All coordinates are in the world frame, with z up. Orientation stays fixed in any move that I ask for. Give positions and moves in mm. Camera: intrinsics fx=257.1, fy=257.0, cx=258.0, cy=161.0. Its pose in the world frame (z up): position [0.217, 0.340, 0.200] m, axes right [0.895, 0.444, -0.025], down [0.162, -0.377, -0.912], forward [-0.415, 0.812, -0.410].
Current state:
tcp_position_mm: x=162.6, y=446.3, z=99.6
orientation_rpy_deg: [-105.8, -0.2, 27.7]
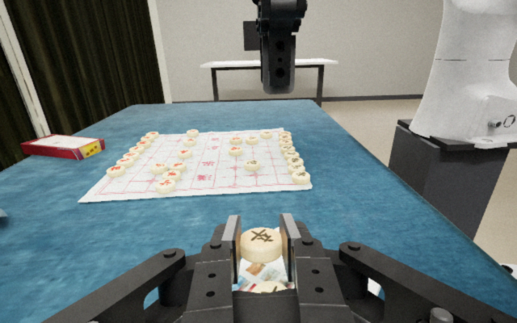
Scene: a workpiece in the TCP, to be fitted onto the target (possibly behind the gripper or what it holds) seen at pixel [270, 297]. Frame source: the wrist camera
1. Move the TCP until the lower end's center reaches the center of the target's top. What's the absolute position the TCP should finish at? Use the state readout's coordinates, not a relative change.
x=171.1, y=439.9, z=73.5

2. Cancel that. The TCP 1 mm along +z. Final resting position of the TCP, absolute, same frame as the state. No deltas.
x=162.6, y=446.3, z=100.6

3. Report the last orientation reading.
[-105.8, -0.2, 27.7]
